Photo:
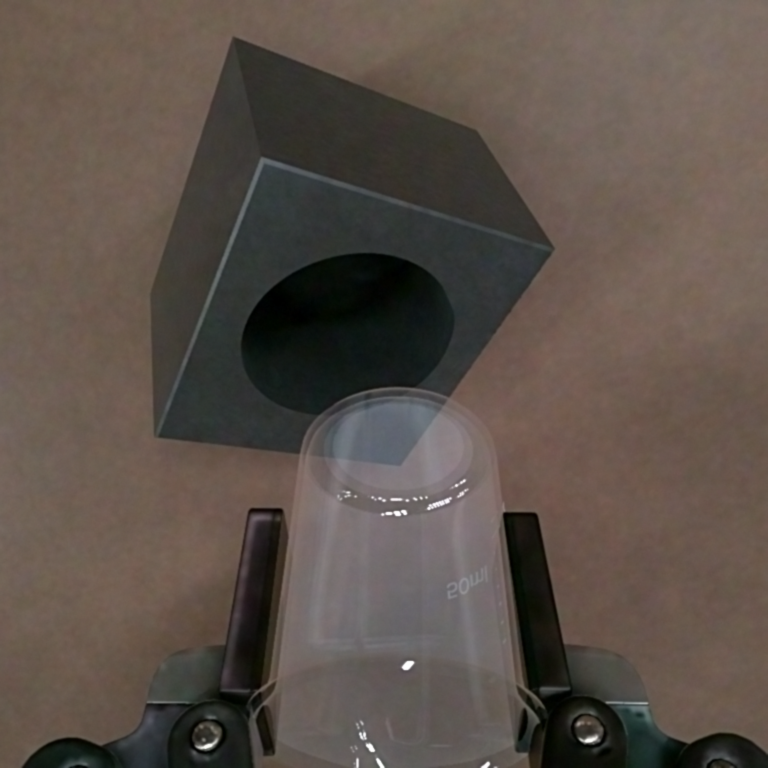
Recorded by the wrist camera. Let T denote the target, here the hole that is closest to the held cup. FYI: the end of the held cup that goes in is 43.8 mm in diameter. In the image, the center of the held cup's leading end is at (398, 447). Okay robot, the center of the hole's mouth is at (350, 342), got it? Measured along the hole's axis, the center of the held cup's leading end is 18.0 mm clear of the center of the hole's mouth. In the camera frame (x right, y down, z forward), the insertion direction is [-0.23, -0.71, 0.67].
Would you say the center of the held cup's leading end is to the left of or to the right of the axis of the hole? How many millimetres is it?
right, 3.3 mm

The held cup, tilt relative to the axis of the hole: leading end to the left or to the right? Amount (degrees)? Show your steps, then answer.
Leading end at (398, 447)
50 mm back along its center line: (395, 661)
If it were straight, that would be at (465, 659)
The difference has a component of 66.8 px to the left
At about 5.57 px/mm, that's 66.8 / 5.57 = 12.0 mm
Its back end leans asin(12.0 / 50) = 14° that way, so its leading end points to the right
Answer: right, 14°

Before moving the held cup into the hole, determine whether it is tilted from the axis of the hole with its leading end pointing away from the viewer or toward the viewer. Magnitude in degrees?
away, 5°

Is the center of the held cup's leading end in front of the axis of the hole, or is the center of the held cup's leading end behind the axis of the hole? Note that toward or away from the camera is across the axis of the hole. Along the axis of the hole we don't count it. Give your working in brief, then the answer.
Leading end at (398, 447), hole at (350, 342)
Gap along the axis ≈ 18.0 mm
Pushed straight in, it lands at (380, 391)
Its miss has a component of 55.2 px away from the viewer
Scale that way ≈ 2.94 px/mm
Offset = 55.2 / 2.94 = 18.8 mm
Answer: behind

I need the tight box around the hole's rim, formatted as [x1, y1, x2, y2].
[240, 253, 454, 415]

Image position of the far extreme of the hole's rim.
(371, 409)

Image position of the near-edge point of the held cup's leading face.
(381, 383)

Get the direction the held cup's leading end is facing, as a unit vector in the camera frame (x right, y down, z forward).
[0.02, -0.70, 0.72]

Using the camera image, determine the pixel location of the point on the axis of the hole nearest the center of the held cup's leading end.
(367, 400)

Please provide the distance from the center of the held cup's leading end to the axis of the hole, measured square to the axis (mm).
19.0 mm
